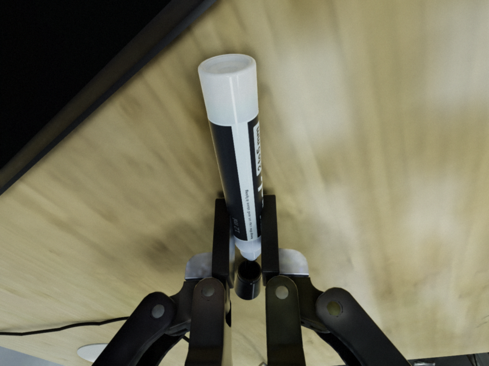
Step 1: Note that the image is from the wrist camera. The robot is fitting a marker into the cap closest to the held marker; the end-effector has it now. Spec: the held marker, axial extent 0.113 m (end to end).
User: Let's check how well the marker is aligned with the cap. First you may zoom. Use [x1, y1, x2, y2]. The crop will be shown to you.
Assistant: [200, 210, 300, 310]
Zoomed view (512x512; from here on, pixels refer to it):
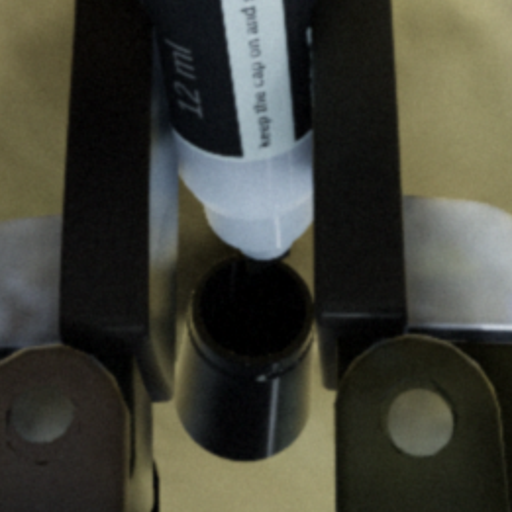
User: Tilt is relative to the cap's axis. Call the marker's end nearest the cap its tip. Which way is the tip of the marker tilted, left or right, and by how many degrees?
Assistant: Right, 8 degrees
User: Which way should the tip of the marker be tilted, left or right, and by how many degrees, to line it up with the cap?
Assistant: Left, 8 degrees
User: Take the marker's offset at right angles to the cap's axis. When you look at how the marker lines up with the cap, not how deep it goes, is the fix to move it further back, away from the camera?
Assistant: Yes
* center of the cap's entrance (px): (252, 306)
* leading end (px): (261, 267)
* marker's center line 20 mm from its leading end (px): (247, 165)
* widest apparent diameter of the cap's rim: 107 px
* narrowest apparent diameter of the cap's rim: 96 px
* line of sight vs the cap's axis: 29°
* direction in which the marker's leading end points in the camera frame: [0.09, 0.73, 0.68]
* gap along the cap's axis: 14.5 mm
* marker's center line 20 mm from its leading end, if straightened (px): (273, 166)
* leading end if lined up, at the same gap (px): (260, 243)
